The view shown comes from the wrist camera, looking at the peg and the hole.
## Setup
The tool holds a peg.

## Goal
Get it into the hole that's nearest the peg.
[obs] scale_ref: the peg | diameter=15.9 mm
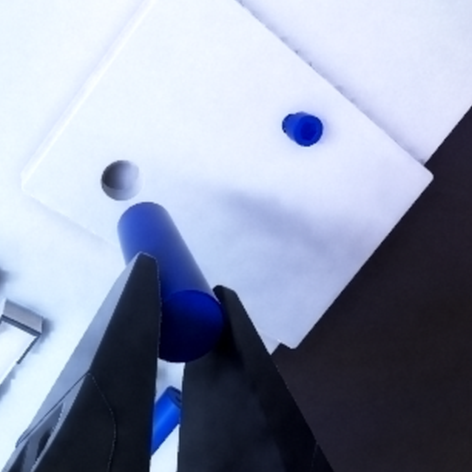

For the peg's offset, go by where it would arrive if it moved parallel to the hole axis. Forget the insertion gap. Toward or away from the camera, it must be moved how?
Away from the camera
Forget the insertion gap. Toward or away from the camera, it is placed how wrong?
Too much toward the camera
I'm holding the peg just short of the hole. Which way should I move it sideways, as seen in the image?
Left.
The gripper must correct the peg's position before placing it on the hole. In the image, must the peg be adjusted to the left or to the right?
To the left
